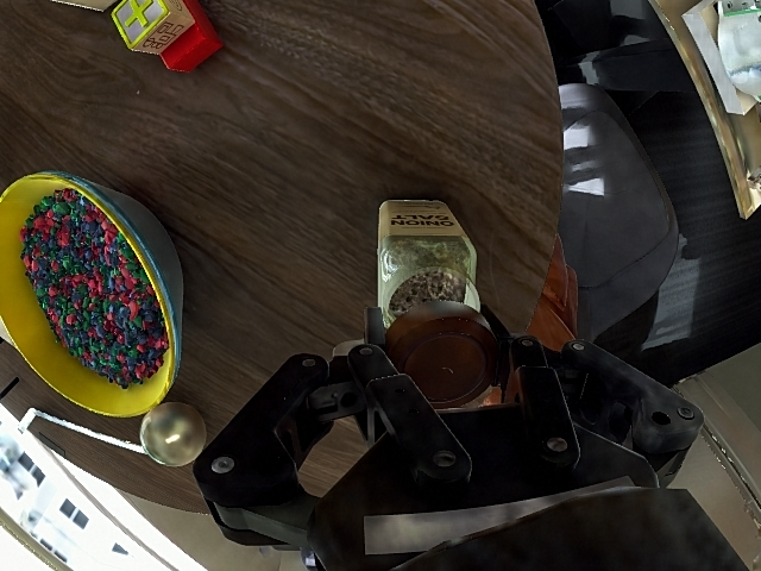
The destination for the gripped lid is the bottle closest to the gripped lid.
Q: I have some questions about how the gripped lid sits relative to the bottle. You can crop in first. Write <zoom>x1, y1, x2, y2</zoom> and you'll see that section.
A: <zoom>310, 230, 540, 460</zoom>
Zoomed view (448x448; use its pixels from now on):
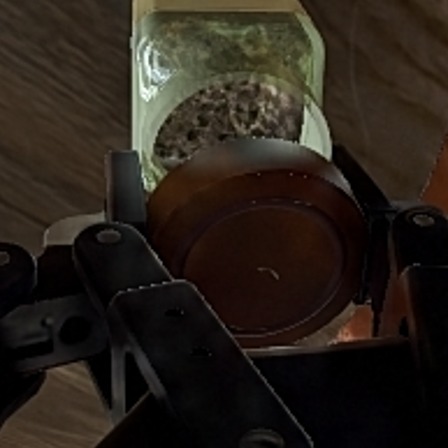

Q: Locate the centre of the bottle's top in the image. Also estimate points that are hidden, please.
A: x=237, y=159

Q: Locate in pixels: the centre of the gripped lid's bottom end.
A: x=249, y=234

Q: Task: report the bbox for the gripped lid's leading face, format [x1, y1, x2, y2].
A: [138, 137, 355, 316]

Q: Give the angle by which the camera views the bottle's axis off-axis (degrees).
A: 30°

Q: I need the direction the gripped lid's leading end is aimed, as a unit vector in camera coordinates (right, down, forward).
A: [-0.05, -0.44, 0.90]

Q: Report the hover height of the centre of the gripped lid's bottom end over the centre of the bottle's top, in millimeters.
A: 7.3 mm

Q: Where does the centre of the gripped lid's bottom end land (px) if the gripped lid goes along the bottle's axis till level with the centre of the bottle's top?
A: x=244, y=214

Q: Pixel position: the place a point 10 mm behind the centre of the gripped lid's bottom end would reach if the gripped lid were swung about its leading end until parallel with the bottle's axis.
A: x=255, y=264

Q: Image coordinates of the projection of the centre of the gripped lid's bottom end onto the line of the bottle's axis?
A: x=242, y=178

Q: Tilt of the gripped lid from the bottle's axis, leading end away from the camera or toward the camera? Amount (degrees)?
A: toward, 1°

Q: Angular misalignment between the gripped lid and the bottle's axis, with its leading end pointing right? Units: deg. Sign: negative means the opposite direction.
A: -3

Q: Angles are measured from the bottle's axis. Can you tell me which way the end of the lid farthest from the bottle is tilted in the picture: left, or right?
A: Right

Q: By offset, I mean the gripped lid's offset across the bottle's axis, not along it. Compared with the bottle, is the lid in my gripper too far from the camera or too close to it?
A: It's too far from the camera.

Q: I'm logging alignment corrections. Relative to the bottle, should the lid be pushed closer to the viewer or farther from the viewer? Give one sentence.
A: It should be pushed closer to the viewer.
